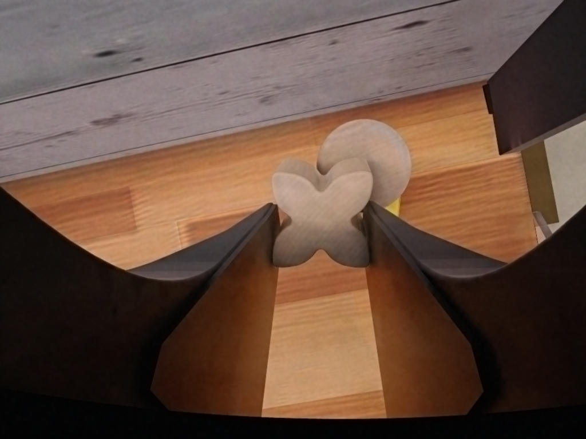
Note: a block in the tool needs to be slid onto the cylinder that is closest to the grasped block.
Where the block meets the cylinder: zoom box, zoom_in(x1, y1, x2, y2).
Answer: zoom_in(120, 0, 450, 330)
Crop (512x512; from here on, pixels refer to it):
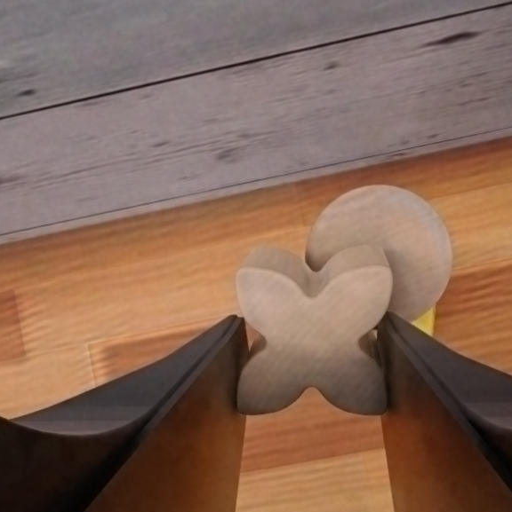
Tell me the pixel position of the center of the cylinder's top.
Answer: (378, 257)
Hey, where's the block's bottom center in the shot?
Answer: (315, 309)
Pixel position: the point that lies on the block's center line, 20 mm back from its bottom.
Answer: (312, 336)
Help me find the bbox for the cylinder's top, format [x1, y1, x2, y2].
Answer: [304, 183, 452, 330]
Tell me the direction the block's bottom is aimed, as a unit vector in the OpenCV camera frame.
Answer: [0.09, -0.25, 0.96]
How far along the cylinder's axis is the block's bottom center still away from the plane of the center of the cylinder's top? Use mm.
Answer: Hard to tell when looking along the axis: probably 0 to 9 mm. A side view would settle it.
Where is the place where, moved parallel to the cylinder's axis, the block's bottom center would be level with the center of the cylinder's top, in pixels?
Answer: (316, 311)
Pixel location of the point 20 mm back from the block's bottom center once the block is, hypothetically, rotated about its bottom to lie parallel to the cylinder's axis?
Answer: (310, 301)
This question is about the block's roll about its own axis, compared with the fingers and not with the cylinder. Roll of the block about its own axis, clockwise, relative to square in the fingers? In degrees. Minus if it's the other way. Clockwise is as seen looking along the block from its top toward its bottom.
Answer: +0.7
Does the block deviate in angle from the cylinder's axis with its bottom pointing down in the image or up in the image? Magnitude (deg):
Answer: up, 16.3°
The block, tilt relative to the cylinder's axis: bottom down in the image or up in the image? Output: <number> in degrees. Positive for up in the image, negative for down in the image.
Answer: +16.3
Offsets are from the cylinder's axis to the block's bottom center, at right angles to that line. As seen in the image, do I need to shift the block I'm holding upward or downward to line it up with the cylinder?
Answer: upward
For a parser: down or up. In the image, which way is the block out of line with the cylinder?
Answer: down
